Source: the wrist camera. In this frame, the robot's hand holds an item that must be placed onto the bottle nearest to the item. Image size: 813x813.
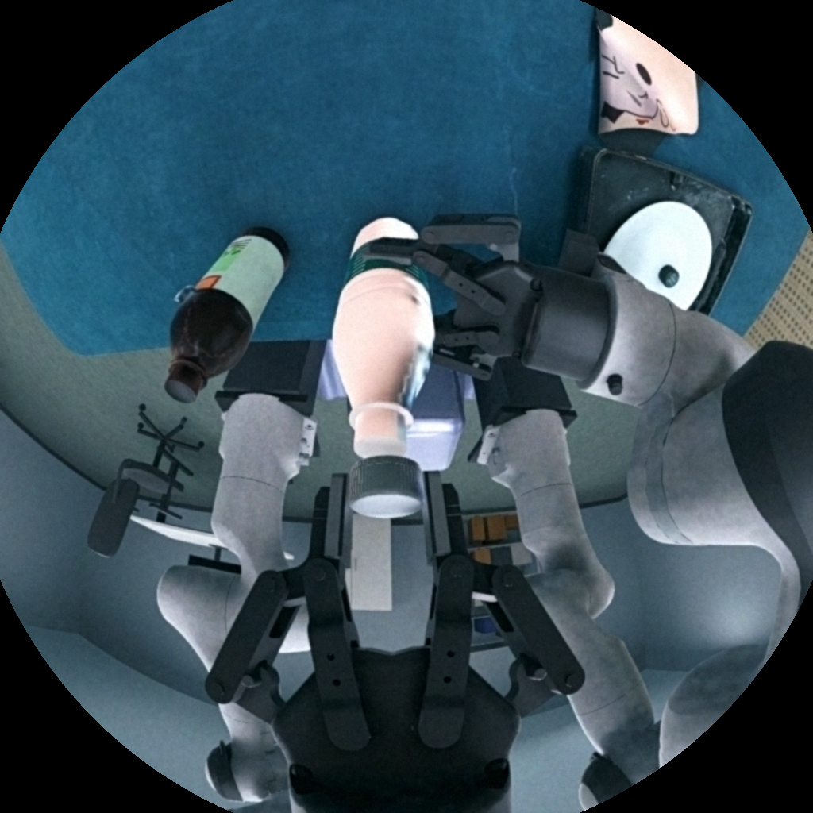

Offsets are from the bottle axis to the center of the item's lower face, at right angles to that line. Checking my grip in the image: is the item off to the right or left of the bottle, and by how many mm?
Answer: Right, 3 mm
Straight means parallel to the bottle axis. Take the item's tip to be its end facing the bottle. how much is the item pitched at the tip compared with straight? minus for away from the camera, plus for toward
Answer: -3°
